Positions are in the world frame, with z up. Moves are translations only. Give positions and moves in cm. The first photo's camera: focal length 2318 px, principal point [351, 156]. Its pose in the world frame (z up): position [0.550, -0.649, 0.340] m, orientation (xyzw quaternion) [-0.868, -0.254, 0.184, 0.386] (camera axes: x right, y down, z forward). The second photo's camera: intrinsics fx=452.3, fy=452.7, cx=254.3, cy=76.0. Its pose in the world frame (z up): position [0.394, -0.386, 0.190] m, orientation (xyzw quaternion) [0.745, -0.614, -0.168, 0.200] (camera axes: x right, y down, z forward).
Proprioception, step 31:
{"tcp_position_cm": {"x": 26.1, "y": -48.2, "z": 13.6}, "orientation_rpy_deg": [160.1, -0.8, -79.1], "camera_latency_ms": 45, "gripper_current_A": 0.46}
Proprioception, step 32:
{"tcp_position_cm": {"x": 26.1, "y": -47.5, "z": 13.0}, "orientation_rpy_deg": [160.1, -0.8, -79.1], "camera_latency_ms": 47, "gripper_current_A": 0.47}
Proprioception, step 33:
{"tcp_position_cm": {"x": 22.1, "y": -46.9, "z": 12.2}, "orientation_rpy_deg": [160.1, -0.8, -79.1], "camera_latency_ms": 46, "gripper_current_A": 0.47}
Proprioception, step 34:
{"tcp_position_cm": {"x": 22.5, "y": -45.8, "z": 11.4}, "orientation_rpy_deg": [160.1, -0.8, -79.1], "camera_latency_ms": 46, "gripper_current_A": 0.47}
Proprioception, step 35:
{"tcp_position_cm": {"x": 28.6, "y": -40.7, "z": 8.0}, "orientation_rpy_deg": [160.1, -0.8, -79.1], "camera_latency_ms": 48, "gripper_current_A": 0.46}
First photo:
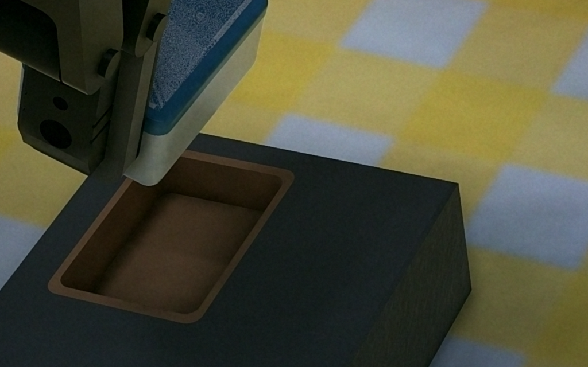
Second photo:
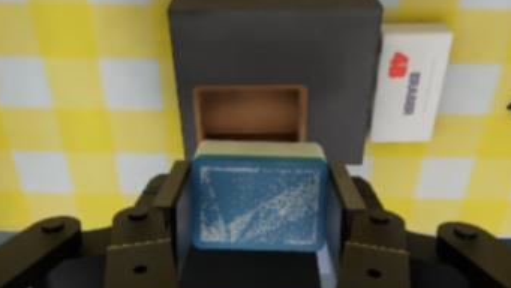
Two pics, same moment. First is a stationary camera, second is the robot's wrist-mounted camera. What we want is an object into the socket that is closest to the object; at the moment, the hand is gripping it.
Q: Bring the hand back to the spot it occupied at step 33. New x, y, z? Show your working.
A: Now at {"x": 28.6, "y": -40.7, "z": 8.0}
Move by {"x": -6.5, "y": -6.2, "z": 4.2}
x: 28.6 - 6.5 = 22.1
y: -40.7 - 6.2 = -46.9
z: 8.0 + 4.2 = 12.2
Answer: {"x": 22.1, "y": -46.9, "z": 12.2}
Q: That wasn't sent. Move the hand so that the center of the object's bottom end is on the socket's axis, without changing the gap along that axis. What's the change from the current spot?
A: {"x": -0.2, "y": 0.3, "z": 0.0}
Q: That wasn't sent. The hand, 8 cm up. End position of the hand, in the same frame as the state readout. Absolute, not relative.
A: {"x": 28.6, "y": -40.7, "z": 16.0}
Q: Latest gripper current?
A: 0.46 A
